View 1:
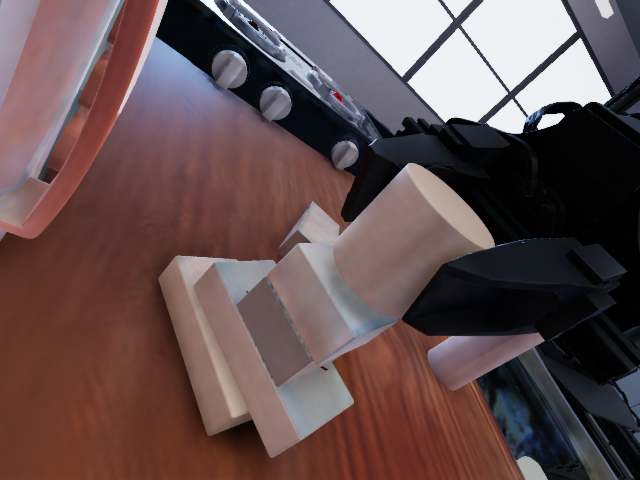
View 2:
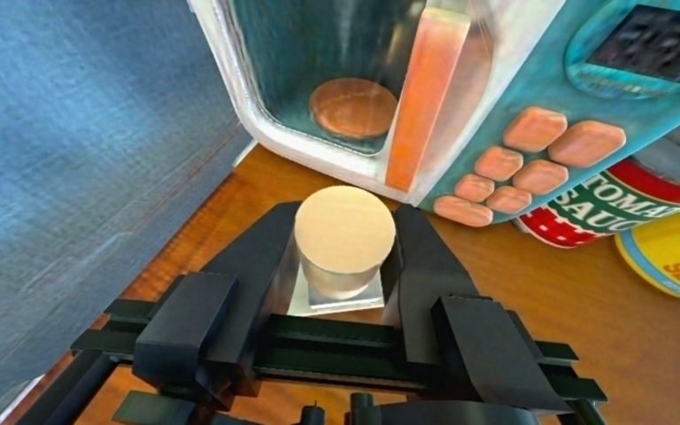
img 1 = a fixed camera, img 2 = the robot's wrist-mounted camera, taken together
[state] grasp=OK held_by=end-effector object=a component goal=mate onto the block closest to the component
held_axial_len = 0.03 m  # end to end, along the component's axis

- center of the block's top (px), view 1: [352, 283]
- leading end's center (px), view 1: [373, 274]
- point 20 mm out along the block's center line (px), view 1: [402, 241]
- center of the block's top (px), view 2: [342, 265]
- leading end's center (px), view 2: [338, 261]
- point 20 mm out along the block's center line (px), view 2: [346, 251]
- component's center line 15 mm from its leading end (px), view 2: [341, 245]
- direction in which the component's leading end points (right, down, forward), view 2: [-0.07, 0.56, 0.83]
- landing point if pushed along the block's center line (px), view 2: [337, 265]
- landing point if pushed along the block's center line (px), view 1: [355, 288]
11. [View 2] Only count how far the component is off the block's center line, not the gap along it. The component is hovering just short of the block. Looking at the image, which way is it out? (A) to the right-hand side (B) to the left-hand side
B
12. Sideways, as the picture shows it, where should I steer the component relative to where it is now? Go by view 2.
Further right
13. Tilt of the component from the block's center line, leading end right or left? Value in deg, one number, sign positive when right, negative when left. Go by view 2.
-1
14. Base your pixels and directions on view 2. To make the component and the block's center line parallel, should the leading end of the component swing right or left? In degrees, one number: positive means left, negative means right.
-1
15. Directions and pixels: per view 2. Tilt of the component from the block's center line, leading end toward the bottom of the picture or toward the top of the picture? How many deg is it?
5 degrees down
